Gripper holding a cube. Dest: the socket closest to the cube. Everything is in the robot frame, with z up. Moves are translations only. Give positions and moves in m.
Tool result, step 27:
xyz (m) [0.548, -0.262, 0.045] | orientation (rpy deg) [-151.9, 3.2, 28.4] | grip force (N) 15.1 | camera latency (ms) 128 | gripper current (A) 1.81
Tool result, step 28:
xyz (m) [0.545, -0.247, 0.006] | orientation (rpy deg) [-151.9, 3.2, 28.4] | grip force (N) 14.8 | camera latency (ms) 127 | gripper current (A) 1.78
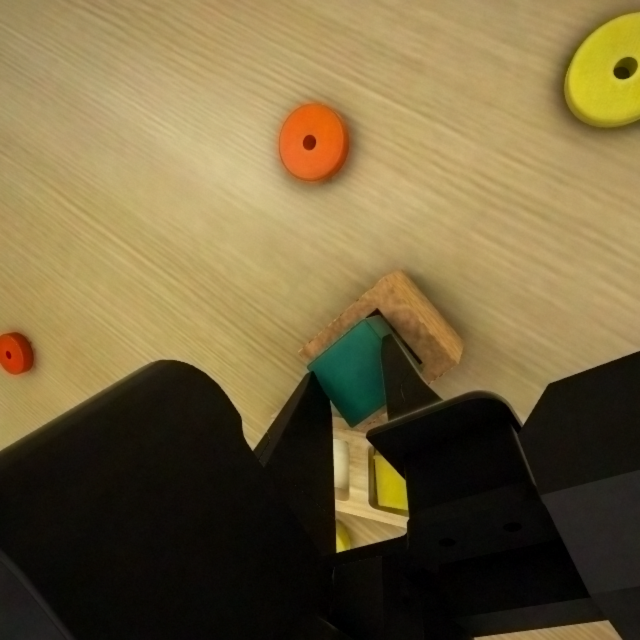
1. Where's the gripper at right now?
[0.545, -0.247, 0.006]
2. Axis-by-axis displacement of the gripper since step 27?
[-0.003, 0.015, -0.039]
